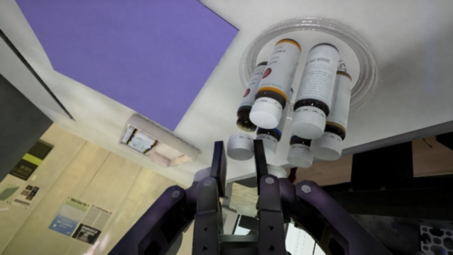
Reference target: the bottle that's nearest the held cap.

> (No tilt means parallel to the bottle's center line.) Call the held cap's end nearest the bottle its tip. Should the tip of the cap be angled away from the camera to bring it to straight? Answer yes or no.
no
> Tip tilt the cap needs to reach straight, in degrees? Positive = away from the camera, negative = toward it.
-8°
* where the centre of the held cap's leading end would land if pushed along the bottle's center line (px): x=246, y=124
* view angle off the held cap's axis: 58°
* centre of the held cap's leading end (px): x=241, y=140
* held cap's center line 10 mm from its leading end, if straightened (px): x=237, y=150
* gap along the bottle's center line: 15.4 mm
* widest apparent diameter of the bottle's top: 21 px
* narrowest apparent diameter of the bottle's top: 10 px
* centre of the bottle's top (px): x=246, y=126
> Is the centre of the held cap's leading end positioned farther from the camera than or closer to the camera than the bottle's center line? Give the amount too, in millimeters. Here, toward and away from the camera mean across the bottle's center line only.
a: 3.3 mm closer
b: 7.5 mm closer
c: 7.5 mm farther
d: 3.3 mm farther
a
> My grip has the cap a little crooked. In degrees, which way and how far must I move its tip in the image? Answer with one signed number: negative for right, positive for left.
-14°
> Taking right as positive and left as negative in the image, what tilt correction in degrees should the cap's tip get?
14°
